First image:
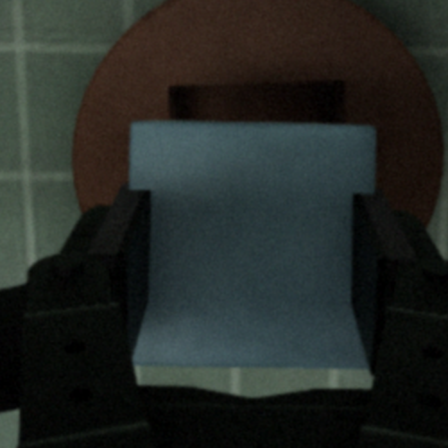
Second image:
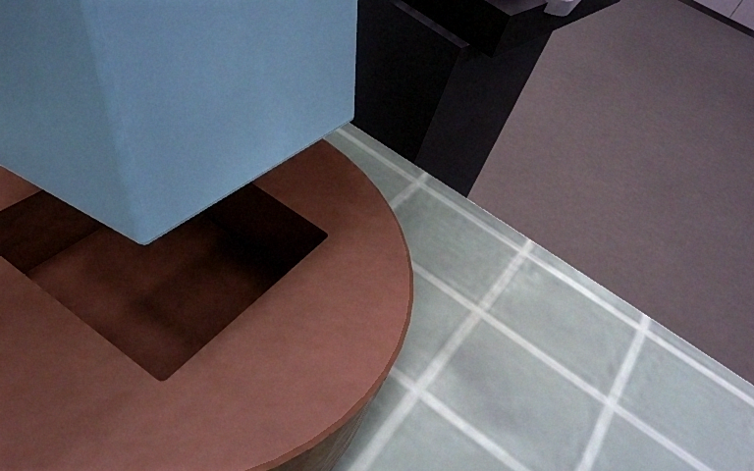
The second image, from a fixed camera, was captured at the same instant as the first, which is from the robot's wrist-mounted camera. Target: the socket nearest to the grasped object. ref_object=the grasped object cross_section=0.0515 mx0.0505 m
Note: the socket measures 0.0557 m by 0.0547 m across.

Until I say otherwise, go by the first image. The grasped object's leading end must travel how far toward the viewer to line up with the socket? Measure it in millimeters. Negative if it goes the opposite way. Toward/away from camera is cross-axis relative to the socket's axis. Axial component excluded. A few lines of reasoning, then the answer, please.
The first image: leading end at (249, 212), socket at (258, 166)
The second image: leading end at (166, 129), socket at (166, 231)
Let g be the gap along the axis, d the offset away from the first image's camera, and s the offset to the right in the first image
s ≈ -3.9 mm
In the first image it looks 12.6 mm out along the axis: 0.32 g + 0.95 d + 0.02 s = 12.6
In the second image it looks 19.1 mm out along the axis: 0.69 g - 0.48 d + 0.55 s = 19.1
Solving: g = 32.5 mm, d = 2.4 mm
=> 2.4
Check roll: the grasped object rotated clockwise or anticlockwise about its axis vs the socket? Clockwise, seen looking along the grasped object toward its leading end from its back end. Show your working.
Across its leading end, its midline runs from (156, 211) to (341, 214)
Matched to the socket, that would run from (156, 216) to (341, 209)
So it's rolled about 3° clockwise
=> clockwise
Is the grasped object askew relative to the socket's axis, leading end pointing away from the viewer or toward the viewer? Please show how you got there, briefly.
If it were straight, the grasped object would be seen about 22° from end-on
It's seen about 7° from end-on
Its back end leans 22 - 7 = 15° toward the viewer, so its leading end points away from the viewer
=> away
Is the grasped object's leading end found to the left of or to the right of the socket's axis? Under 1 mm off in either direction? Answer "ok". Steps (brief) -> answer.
Leading end at (249, 212), socket at (258, 166)
Gap along the axis ≈ 32.7 mm
Pushed straight in, it lands at (247, 174)
Its miss has a component of 12.1 px to the left
Scale that way ≈ 3.1 px/mm
Offset = 12.1 / 3.1 = 3.9 mm
=> left
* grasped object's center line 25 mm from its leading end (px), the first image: (250, 226)
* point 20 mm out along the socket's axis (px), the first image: (261, 187)
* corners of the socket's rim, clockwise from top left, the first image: (167, 86), (345, 80), (345, 242), (176, 248)
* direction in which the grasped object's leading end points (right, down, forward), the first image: [-0.01, 0.04, 1.00]
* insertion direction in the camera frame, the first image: [-0.02, -0.21, 0.98]
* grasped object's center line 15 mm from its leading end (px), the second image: (152, 51)
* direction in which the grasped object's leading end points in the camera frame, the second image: [-0.05, 0.79, 0.61]
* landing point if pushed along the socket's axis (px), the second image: (161, 246)
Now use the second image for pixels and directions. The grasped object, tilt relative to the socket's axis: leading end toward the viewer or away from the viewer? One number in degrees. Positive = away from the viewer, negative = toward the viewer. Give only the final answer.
-10
